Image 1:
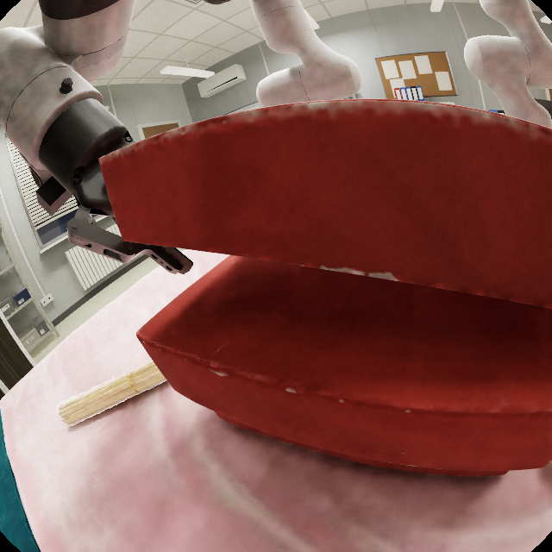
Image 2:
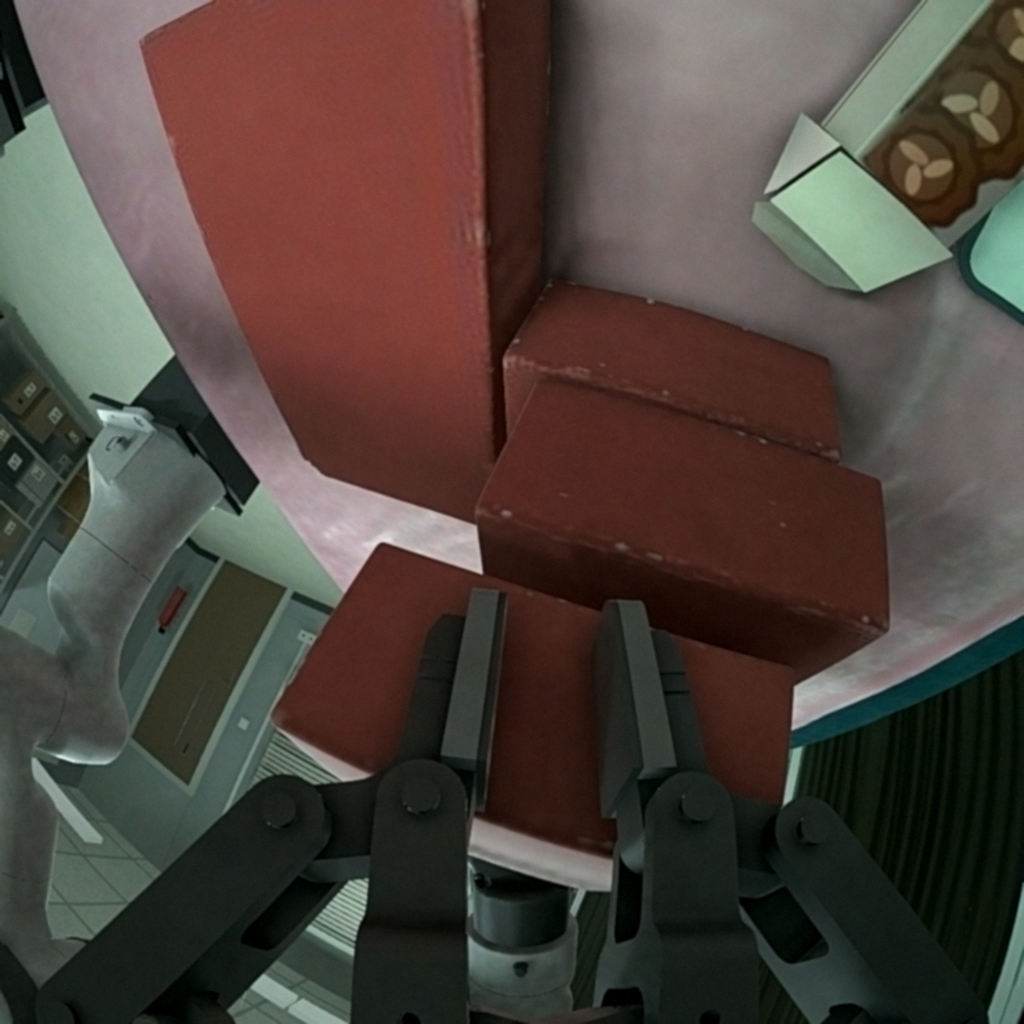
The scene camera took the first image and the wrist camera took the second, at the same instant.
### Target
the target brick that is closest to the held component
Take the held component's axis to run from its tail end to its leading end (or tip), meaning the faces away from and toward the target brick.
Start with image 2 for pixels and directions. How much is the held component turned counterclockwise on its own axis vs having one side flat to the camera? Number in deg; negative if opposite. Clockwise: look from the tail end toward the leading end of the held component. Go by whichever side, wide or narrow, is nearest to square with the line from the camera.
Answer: 0
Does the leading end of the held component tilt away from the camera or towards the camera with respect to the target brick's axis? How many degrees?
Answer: Away, 10°
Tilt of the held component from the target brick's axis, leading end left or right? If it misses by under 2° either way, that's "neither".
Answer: neither
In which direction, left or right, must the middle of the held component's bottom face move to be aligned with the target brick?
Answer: Right
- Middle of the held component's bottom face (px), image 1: (343, 215)
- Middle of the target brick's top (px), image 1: (342, 294)
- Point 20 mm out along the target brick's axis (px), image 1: (337, 259)
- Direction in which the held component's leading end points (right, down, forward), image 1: [0.11, 0.84, 0.53]
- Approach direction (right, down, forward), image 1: [0.26, 0.86, 0.44]
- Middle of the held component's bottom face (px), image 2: (545, 744)
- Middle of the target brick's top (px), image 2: (613, 686)
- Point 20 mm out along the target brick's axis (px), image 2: (600, 727)
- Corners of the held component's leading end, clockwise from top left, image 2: (375, 535), (808, 662), (610, 815), (447, 762)
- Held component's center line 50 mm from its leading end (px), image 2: (507, 849)
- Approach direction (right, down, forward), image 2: [0.34, -0.80, 0.50]
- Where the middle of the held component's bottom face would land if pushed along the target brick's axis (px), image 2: (569, 673)
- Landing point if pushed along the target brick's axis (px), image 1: (352, 273)
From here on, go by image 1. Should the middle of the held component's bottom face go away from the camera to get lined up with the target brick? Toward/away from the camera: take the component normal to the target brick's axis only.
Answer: No
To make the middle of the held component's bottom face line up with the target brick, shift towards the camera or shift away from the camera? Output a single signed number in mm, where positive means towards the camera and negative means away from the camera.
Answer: 20
